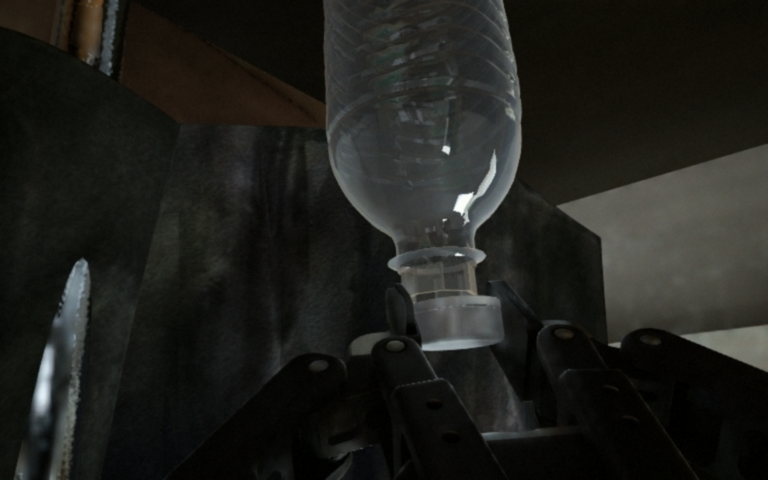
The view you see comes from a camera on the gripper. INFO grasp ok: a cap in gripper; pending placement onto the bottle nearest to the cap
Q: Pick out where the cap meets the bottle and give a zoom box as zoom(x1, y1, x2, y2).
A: zoom(370, 240, 540, 410)
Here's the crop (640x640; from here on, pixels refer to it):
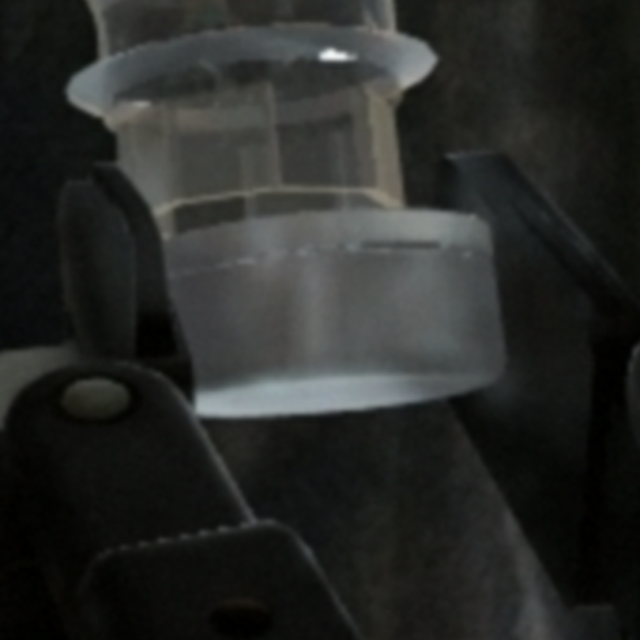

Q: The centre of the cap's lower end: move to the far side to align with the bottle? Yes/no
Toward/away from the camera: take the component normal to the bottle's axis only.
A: Yes

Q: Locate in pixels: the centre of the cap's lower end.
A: (310, 244)

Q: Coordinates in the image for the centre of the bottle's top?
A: (265, 216)

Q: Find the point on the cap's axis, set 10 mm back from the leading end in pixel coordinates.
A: (323, 369)

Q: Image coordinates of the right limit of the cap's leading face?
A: (488, 228)

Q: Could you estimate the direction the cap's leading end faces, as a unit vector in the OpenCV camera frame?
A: [-0.07, -0.95, 0.31]

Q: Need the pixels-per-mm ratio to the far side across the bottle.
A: 2.3

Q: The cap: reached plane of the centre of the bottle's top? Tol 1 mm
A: No

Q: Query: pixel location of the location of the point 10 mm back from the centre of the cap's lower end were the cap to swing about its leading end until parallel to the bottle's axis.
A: (323, 369)

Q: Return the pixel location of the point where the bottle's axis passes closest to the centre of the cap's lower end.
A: (269, 254)

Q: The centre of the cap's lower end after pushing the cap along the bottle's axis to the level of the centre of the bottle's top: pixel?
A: (306, 206)
